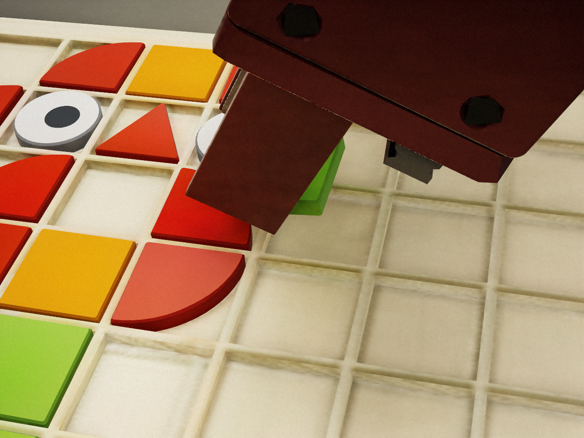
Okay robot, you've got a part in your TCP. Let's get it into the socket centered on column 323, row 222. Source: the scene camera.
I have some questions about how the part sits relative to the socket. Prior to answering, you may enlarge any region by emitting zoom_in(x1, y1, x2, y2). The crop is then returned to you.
zoom_in(140, 148, 430, 438)
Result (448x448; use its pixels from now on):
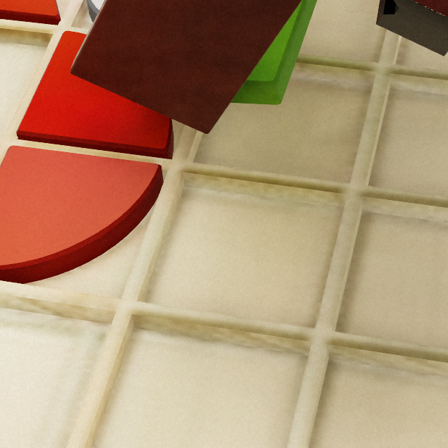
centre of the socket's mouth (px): (284, 115)
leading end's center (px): (223, 46)
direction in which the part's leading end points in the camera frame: [0.20, 0.72, 0.67]
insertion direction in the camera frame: [0.05, 0.71, 0.71]
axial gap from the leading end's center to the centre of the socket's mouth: 10.4 mm
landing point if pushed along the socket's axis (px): (227, 91)
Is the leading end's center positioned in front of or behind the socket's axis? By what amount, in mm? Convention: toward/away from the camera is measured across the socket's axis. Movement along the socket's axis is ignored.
behind, 6.4 mm
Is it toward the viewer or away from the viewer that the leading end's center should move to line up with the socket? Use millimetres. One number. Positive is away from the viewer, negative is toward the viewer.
-6.4
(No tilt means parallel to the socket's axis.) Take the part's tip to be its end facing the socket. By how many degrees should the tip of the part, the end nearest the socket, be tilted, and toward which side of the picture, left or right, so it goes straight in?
8° to the left
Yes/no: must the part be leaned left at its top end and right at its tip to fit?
no
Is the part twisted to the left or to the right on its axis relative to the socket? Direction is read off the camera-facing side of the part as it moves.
left
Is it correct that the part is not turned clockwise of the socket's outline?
No
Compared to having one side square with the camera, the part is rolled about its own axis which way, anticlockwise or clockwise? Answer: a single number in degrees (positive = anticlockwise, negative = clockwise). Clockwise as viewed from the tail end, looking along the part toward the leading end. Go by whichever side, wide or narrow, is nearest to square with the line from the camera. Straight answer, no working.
-26
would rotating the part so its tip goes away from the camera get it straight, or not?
yes
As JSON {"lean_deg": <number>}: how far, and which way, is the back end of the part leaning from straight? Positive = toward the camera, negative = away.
{"lean_deg": -2}
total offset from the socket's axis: 11.3 mm
